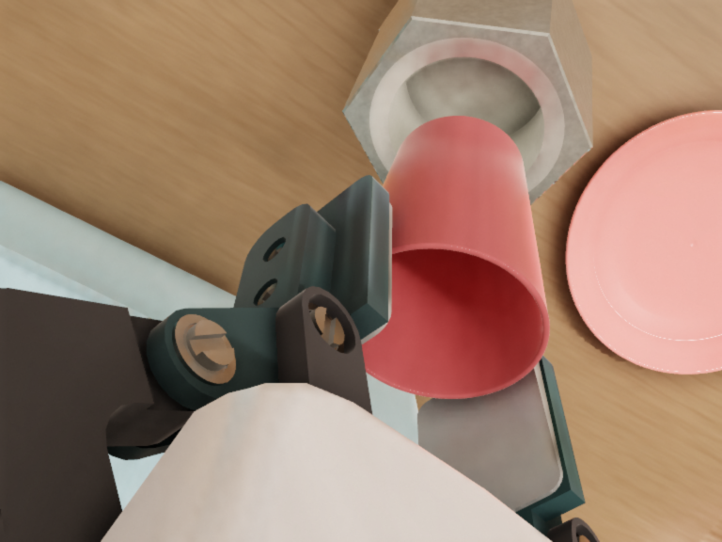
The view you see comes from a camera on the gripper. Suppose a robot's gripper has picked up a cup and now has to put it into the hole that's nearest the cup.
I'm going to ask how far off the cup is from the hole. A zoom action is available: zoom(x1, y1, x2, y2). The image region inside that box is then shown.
zoom(330, 10, 710, 390)
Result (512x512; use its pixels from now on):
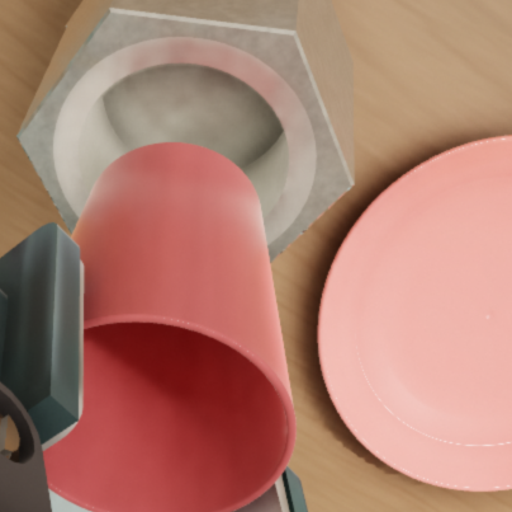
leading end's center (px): (173, 217)
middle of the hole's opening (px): (181, 161)
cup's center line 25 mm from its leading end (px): (162, 305)
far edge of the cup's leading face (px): (158, 285)
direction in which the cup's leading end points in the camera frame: [0.16, -0.66, 0.74]
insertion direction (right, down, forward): [0.21, -0.64, 0.74]
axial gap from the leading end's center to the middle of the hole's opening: 7.6 mm
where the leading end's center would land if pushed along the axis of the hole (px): (178, 195)
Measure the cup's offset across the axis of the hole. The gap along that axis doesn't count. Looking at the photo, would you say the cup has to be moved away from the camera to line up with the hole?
No
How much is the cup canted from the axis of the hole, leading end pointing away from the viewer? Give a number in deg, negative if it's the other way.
0
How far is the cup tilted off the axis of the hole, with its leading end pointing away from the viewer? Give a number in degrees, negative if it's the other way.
0
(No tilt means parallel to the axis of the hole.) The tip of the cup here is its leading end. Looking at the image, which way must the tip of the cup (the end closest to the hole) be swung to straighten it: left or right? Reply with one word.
right
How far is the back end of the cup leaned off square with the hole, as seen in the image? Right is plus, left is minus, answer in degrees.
3°
